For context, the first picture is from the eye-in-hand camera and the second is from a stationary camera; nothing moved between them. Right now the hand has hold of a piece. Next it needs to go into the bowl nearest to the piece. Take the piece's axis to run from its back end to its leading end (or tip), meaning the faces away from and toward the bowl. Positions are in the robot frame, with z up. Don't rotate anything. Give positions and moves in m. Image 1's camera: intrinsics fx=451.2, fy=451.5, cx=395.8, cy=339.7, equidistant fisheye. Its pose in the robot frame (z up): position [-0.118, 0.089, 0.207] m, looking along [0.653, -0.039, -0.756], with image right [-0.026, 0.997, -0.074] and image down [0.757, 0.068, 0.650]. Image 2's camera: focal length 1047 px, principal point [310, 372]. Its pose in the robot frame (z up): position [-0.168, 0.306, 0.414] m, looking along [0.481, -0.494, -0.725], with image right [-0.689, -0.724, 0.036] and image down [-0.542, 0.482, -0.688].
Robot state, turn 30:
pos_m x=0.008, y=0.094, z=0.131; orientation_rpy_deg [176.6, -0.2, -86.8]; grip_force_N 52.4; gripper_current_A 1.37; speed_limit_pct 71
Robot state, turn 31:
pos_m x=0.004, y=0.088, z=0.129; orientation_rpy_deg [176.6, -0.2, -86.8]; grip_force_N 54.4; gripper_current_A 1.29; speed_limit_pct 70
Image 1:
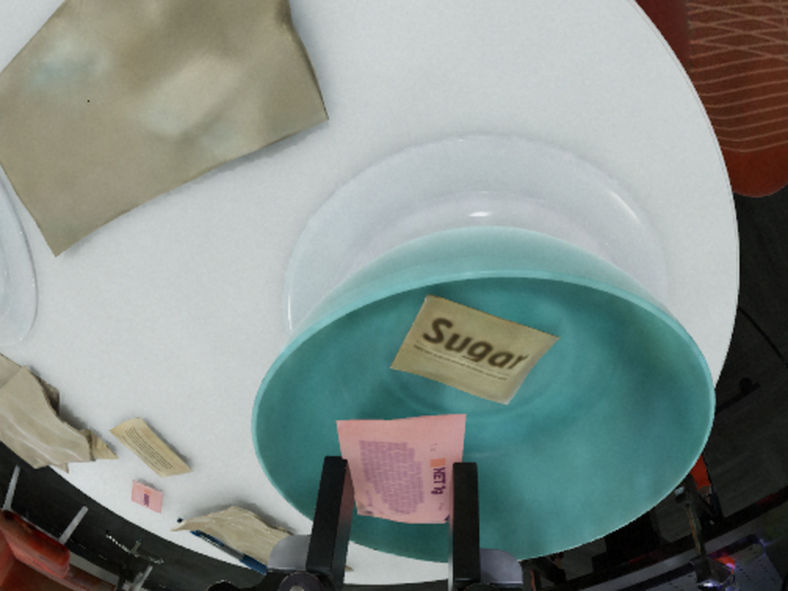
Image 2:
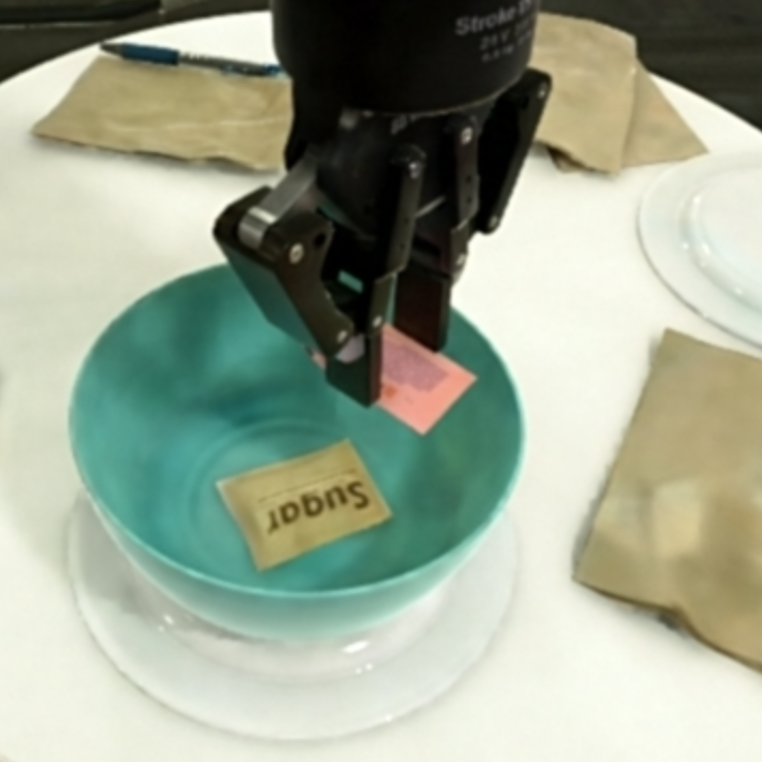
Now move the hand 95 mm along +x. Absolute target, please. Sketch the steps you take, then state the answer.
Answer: Now at x=0.004, y=0.088, z=0.129
Move by x=0.095, y=0.000, z=0.000
x: 0.004 + 0.095 = 0.099
y: 0.088 + 0.000 = 0.088
z: 0.129 + 0.000 = 0.129
Answer: x=0.099, y=0.088, z=0.129

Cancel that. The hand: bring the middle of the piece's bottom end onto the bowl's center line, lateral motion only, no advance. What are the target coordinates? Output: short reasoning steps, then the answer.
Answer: Now at x=0.004, y=0.088, z=0.129
Move by x=0.019, y=0.028, z=0.000
x: 0.004 + 0.019 = 0.023
y: 0.088 + 0.028 = 0.116
z: 0.129 + 0.000 = 0.129
Answer: x=0.023, y=0.116, z=0.129
